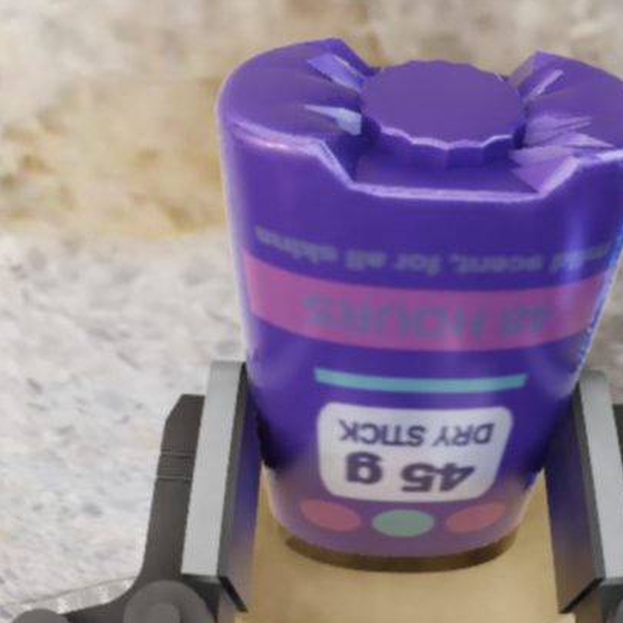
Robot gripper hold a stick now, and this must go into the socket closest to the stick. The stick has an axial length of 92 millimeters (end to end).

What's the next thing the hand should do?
Swing the stick's tail end 9 deg away from the camera, pivoting on its leading end. Move the stick 2 mm away from the camera. Then push it straight in.
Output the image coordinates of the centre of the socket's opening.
[397, 516]
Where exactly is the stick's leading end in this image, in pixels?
[398, 493]
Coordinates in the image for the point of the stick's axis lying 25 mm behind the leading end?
[405, 426]
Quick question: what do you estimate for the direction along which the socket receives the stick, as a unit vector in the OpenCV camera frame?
[-0.09, 0.78, 0.62]
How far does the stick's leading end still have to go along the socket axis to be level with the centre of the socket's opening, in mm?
11 mm
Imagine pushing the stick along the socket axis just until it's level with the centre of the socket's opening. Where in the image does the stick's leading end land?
[394, 524]
